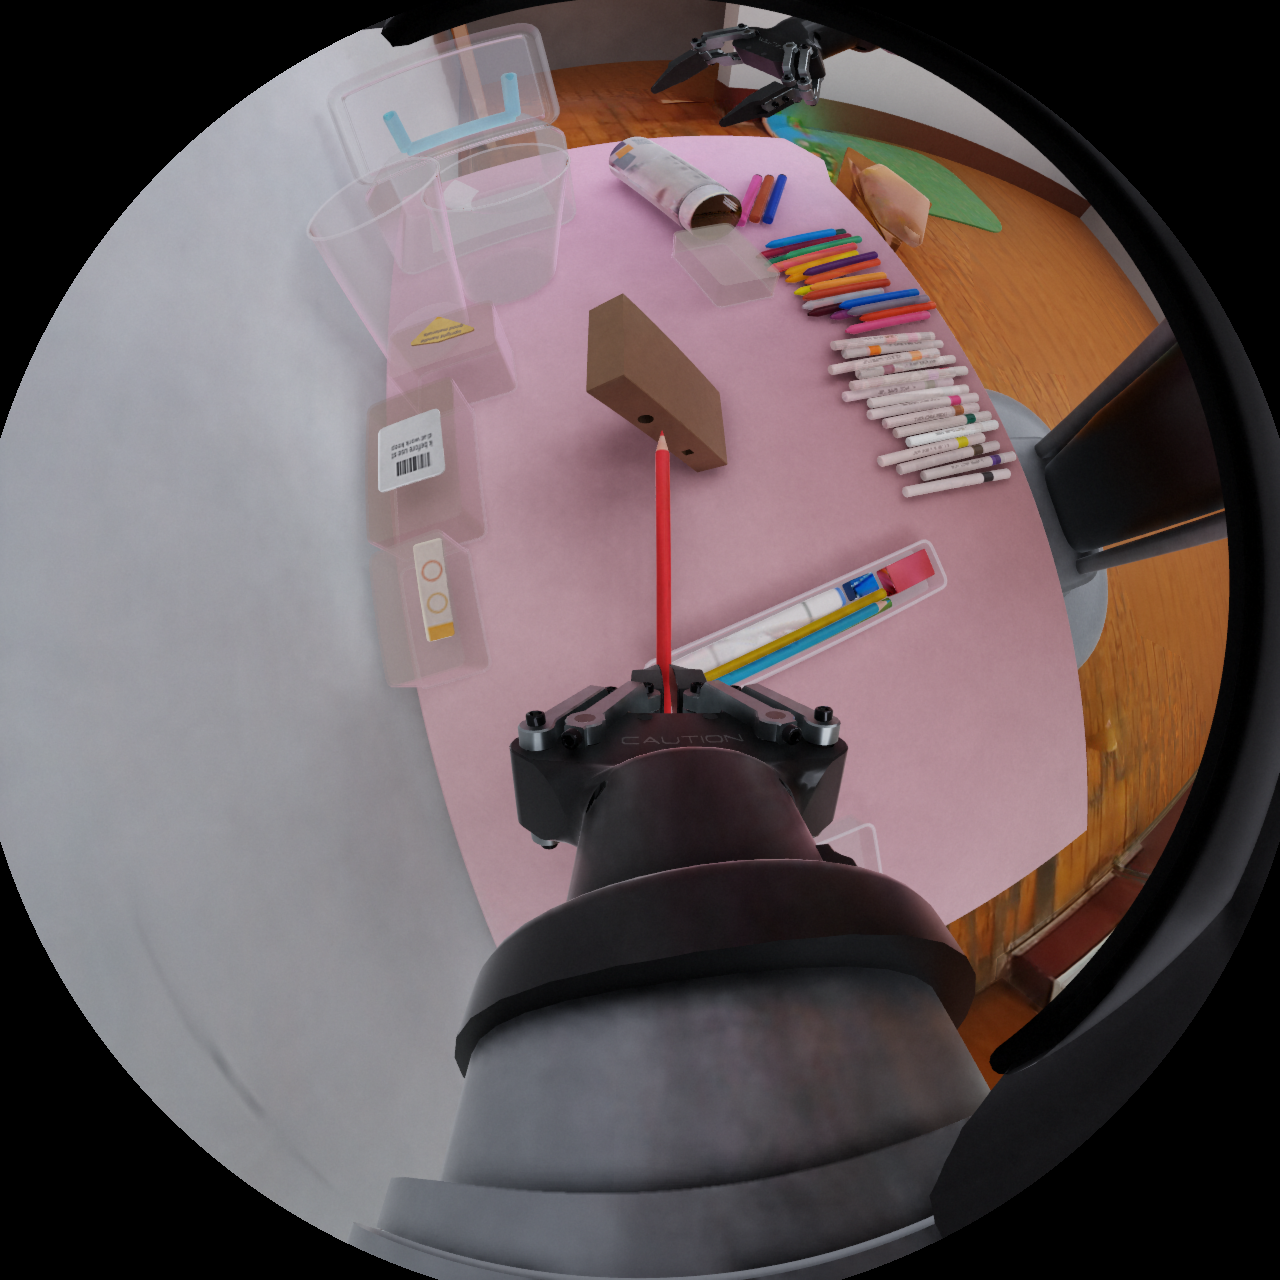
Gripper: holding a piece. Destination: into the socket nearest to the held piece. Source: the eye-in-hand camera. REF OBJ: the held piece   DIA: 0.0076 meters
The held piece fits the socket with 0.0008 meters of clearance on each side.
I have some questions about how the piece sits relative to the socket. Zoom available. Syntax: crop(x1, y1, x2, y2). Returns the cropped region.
crop(600, 380, 700, 480)
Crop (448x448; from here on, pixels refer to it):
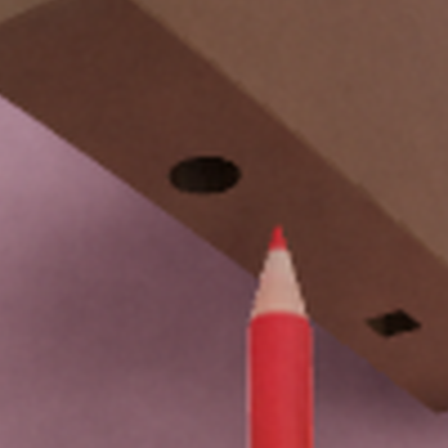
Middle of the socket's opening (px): x=204, y=175
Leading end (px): x=277, y=228
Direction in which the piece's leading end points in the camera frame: [0.00, -1.00, 0.02]
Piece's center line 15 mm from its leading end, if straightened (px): x=283, y=334
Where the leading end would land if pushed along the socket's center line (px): x=274, y=162
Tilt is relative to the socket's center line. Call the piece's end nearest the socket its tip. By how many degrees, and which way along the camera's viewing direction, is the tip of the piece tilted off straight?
4° toward the camera
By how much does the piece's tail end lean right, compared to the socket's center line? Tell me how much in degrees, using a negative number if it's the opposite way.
-2
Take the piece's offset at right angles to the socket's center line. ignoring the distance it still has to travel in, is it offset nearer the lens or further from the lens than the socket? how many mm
nearer the lens, 2 mm
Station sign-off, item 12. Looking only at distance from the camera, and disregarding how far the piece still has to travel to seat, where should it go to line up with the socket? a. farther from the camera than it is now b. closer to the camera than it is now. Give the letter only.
a
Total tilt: 4 degrees
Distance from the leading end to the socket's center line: 9 mm
